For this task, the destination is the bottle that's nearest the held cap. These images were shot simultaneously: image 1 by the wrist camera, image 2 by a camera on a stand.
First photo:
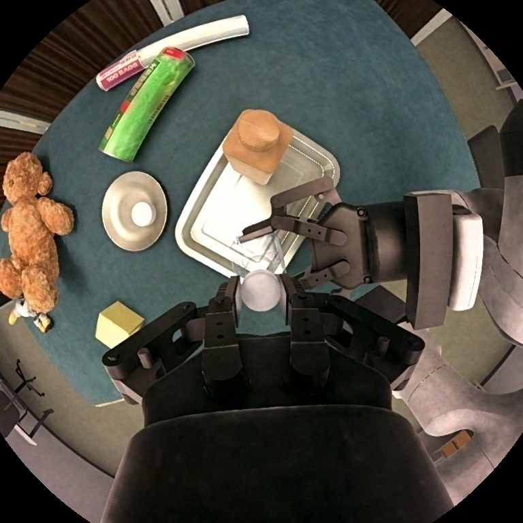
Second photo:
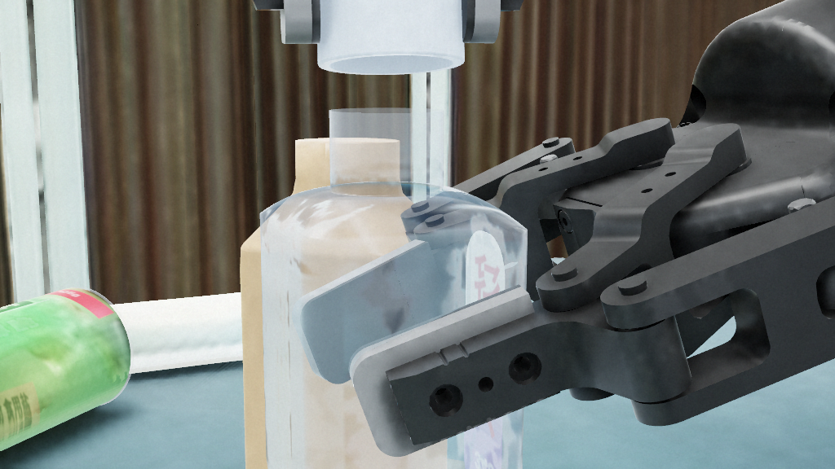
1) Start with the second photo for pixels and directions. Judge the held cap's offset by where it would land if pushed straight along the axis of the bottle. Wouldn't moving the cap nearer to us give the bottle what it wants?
No

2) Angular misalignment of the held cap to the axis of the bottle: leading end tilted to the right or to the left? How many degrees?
1° right

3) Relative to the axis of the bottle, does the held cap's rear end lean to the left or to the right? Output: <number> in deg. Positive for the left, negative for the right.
+1

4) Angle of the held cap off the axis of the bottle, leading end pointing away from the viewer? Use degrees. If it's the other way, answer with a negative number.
-8
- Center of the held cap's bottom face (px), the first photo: (260, 287)
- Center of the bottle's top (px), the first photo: (259, 267)
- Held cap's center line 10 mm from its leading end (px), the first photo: (260, 290)
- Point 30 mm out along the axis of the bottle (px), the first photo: (260, 279)
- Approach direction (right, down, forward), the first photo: [-0.04, -0.26, 0.97]
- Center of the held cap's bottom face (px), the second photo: (391, 65)
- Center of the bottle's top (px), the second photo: (386, 188)
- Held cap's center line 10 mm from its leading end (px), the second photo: (390, 14)
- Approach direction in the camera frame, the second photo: [0.00, 0.99, 0.17]
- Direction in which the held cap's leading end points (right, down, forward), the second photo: [0.03, 1.00, 0.03]
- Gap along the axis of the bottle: 25.7 mm
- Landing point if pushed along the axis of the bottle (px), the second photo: (392, 192)
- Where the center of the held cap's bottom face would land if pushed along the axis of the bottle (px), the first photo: (259, 276)
